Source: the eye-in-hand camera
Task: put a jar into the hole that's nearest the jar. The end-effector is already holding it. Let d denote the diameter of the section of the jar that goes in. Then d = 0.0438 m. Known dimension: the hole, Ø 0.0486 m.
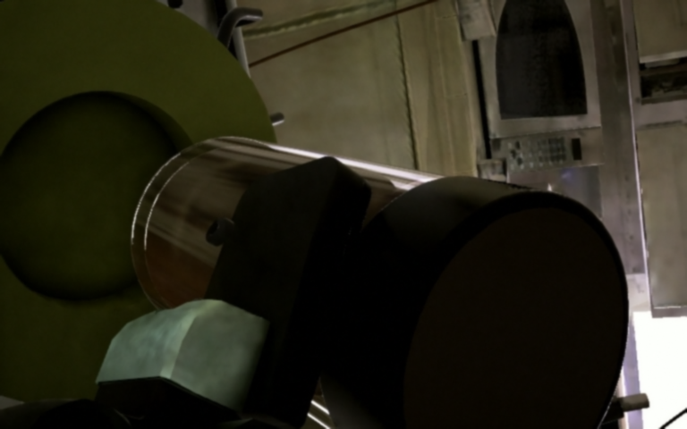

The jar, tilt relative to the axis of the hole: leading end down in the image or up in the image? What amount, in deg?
up, 2.6°
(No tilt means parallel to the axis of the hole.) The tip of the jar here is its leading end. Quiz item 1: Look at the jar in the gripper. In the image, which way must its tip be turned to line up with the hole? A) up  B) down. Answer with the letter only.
B
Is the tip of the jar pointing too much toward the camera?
No
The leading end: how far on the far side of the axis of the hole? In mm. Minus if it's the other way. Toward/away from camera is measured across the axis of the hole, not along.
+22.4
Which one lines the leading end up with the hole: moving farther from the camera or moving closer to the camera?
closer
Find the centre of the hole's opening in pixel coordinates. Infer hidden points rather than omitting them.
[106, 202]
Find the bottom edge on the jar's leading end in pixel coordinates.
[190, 325]
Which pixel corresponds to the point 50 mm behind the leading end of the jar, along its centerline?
[348, 285]
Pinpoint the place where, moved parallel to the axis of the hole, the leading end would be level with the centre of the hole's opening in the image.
[196, 225]
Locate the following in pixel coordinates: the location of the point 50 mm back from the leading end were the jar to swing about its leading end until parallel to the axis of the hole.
[358, 275]
